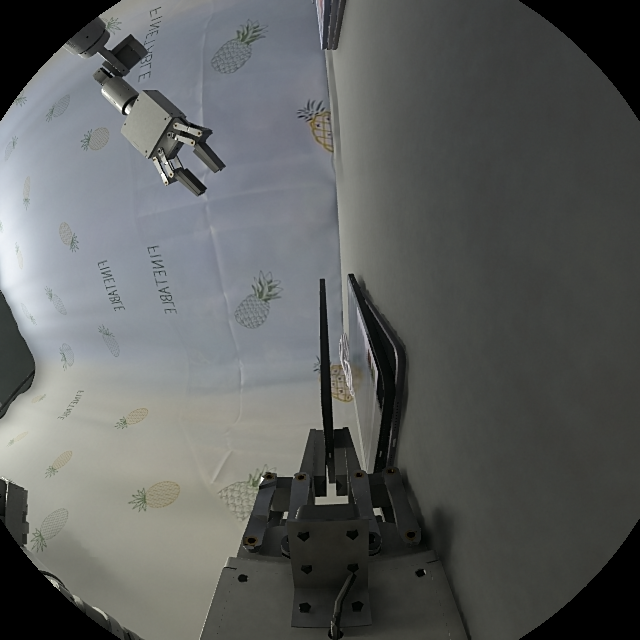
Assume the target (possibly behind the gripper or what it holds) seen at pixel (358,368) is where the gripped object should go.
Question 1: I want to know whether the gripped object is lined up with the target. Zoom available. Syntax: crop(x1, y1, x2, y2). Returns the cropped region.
crop(200, 210, 560, 570)
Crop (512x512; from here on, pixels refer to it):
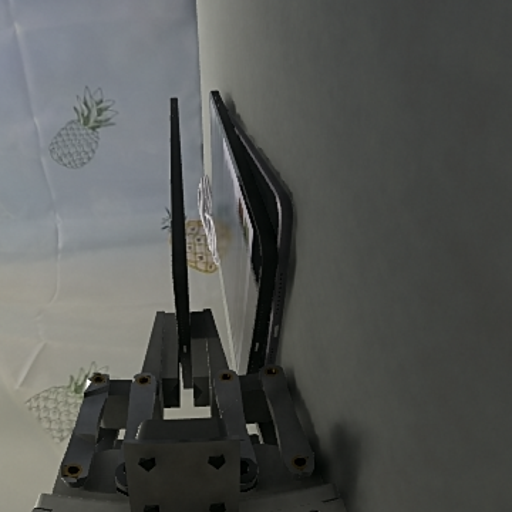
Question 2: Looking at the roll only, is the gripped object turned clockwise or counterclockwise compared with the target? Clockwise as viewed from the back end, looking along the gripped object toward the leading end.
Clockwise
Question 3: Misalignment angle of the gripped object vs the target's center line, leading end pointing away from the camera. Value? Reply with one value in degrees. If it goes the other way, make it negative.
0
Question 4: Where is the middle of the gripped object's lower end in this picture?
(185, 229)
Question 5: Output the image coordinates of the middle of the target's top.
(226, 225)
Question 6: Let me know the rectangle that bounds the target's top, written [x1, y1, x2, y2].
[208, 86, 263, 402]
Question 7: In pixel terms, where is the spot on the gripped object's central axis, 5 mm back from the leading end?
(178, 230)
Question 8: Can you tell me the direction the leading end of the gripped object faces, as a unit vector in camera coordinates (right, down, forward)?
[1.00, -0.06, -0.03]
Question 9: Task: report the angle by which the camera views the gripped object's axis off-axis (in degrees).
90
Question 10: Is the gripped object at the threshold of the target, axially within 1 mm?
No
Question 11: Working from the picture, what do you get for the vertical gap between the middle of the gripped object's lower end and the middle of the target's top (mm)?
27.4
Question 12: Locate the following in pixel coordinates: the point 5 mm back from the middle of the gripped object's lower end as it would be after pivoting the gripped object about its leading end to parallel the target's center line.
(178, 230)
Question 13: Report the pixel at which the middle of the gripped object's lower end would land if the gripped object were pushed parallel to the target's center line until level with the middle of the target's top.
(223, 226)
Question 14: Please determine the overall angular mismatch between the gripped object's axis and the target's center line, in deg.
1
